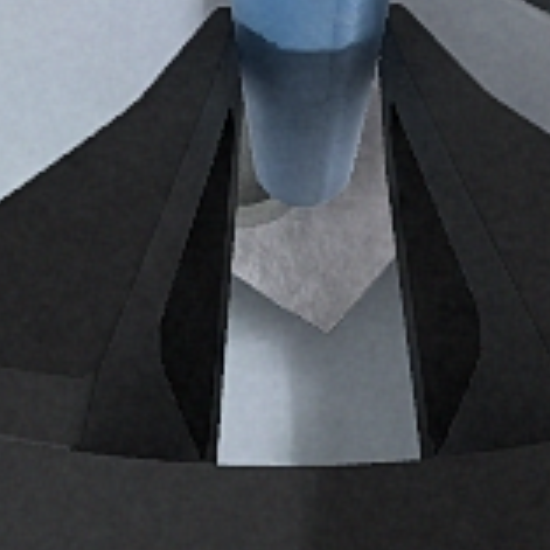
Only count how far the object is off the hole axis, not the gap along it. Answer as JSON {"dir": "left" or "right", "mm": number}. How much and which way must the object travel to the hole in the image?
{"dir": "left", "mm": 14.0}
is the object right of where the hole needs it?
yes
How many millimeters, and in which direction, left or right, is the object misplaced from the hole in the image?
14.0 mm, right
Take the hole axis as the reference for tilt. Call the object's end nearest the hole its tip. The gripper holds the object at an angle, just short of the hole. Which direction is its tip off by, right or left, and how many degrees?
Right, 3 degrees
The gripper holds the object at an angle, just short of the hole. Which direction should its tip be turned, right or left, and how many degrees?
Left, 3 degrees
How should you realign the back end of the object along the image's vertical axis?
Tilt it down
